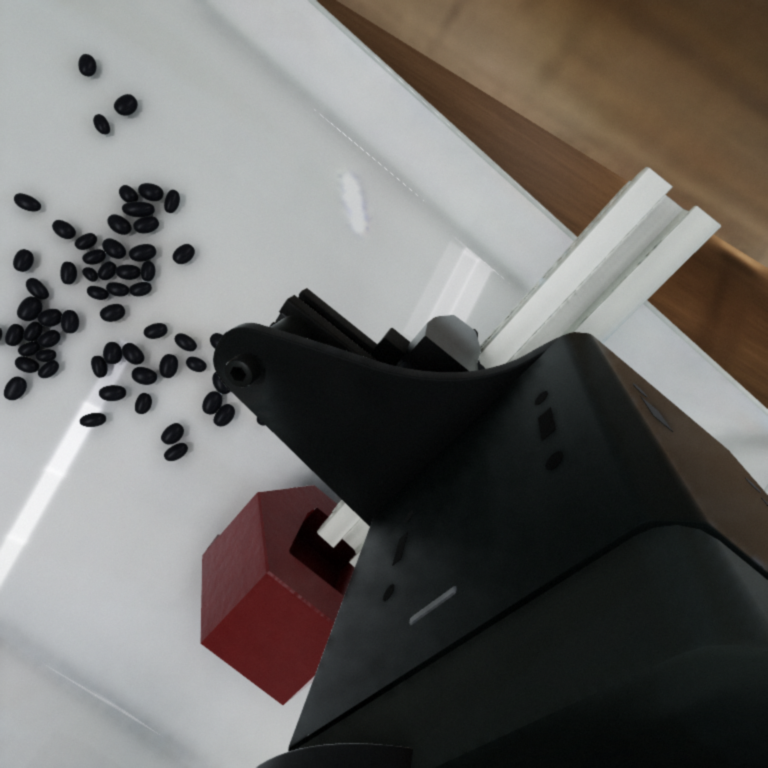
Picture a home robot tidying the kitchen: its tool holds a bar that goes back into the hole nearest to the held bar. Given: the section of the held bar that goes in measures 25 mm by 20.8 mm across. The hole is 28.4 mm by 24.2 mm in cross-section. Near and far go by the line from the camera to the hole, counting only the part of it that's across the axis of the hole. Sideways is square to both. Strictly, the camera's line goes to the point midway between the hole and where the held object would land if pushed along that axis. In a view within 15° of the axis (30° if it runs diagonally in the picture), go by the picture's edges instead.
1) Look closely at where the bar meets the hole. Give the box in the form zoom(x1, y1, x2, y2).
zoom(220, 480, 410, 670)
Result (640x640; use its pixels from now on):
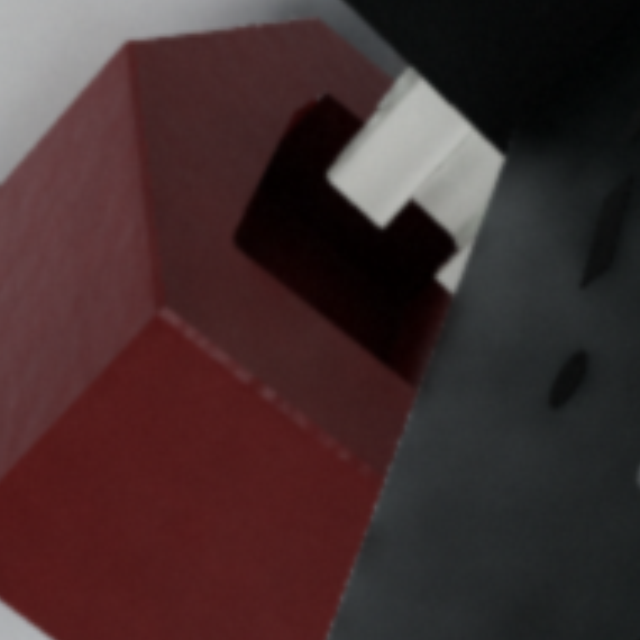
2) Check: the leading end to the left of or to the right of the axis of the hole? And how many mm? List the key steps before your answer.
Leading end at [452, 188], hole at [372, 231]
Gap along the axis ≈ 7.9 mm
Pushed straight in, it lands at [399, 241]
Its miss has a component of 26.7 px to the right
Scale that way ≈ 10.68 px/mm
Offset = 26.7 / 10.68 = 2.5 mm
=> right, 2.5 mm
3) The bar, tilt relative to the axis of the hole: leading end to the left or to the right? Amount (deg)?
right, 1 degree
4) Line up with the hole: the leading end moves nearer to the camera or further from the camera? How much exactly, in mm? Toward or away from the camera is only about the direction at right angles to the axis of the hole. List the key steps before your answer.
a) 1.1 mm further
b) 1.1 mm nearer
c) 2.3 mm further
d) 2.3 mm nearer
Leading end at [452, 188], hole at [372, 231]
Gap along the axis ≈ 7.9 mm
Pushed straight in, it lands at [399, 241]
Its miss has a component of 13.3 px further from the camera
Scale that way ≈ 5.89 px/mm
Offset = 13.3 / 5.89 = 2.3 mm
=> d
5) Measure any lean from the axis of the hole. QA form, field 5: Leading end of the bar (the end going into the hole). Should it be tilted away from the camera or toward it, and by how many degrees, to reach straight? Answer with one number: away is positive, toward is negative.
-5°
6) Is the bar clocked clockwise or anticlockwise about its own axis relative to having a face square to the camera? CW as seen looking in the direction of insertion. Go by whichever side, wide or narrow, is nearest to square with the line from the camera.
anticlockwise
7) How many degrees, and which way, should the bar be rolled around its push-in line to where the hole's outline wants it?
8° counterclockwise.
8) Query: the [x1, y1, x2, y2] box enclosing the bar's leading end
[318, 57, 566, 345]
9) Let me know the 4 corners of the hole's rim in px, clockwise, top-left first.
[310, 78], [488, 223], [447, 414], [230, 242]
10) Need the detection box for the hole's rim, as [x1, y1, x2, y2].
[230, 78, 488, 414]
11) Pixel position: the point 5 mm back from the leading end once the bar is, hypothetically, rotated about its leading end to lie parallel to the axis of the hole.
[485, 154]
